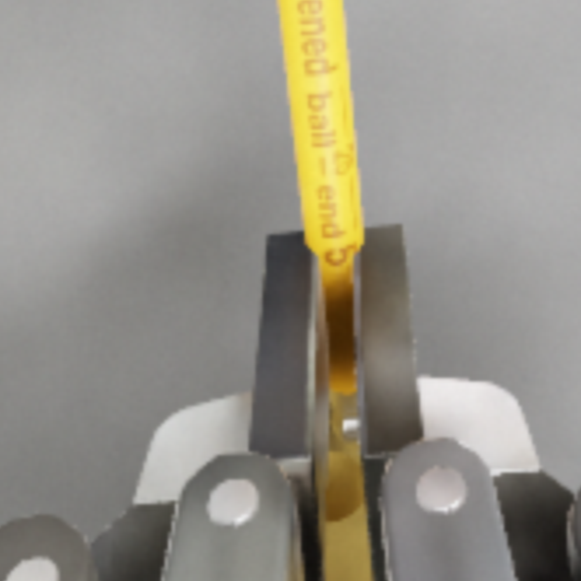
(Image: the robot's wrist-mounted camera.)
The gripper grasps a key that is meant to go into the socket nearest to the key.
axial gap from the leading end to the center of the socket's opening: 1.2 mm

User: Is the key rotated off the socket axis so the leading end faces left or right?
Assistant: right

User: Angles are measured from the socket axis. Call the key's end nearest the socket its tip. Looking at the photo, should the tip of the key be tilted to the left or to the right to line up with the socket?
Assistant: To the left.
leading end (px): [354, 430]
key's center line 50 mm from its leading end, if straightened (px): [353, 141]

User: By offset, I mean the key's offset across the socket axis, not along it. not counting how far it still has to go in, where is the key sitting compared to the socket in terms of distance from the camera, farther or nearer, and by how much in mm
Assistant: farther, 7.9 mm
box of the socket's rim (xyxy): [288, 451, 367, 522]
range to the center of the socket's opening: 17.3 cm
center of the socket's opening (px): [327, 485]
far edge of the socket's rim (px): [328, 451]

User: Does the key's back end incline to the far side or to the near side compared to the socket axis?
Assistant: near side

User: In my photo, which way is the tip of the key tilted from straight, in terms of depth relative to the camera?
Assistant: Away from the camera
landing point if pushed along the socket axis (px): [354, 436]
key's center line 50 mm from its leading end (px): [324, 149]
